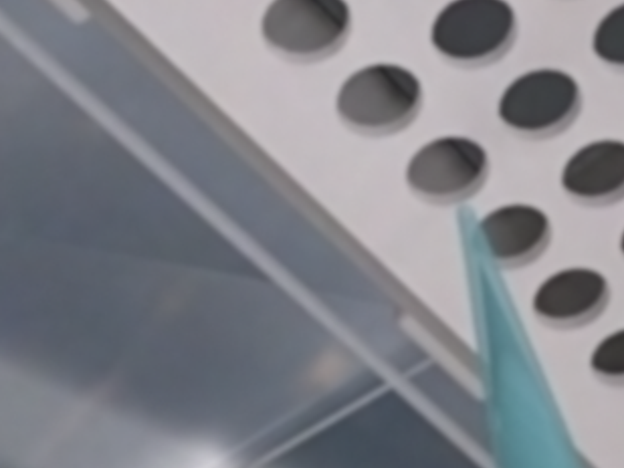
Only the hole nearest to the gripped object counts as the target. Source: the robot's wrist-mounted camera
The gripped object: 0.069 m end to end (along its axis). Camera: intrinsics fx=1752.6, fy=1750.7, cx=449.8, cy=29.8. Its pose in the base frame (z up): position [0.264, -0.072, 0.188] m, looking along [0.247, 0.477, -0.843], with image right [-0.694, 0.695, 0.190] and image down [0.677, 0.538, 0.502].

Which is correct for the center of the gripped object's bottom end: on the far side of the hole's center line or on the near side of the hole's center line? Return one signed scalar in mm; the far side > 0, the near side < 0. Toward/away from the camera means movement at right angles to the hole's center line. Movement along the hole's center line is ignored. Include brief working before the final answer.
Leading end at (464, 210), hole at (448, 172)
Gap along the axis ≈ 3.8 mm
Pushed straight in, it lands at (456, 186)
Its miss has a component of 15.7 px to the far side
Scale that way ≈ 8.66 px/mm
Offset = 15.7 / 8.66 = 1.8 mm
Answer: 1.8
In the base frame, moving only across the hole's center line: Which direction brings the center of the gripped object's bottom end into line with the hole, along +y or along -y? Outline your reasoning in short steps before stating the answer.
Move right ≈ -0.3 mm, along [-0.87, 0.50, 0.00]
Move to the far side ≈ -1.8 mm, along [0.50, 0.87, 0.00]
y: -0.3 × 0.5 + -1.8 × 0.87 = -1.7 mm
Answer: -y
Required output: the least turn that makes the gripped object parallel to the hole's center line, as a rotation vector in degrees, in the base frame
[-1, -1, 0]
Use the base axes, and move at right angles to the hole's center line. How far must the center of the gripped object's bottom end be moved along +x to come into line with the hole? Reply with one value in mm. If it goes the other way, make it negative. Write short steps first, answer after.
Move right ≈ -0.3 mm, along [-0.87, 0.50, 0.00]
Move to the far side ≈ -1.8 mm, along [0.50, 0.87, 0.00]
x: -0.3 × -0.87 + -1.8 × 0.5 = -0.6 mm
Answer: -0.6
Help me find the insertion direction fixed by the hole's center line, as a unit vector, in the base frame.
[0.00, 0.00, -1.00]
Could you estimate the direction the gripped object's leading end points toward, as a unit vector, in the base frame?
[-0.02, 0.02, -1.00]
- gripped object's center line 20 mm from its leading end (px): (506, 356)
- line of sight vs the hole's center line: 37°
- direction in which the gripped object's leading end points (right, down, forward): [-0.16, -0.51, 0.85]
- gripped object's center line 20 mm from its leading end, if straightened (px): (513, 355)
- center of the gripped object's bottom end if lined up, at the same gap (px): (456, 196)
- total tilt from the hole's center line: 2°
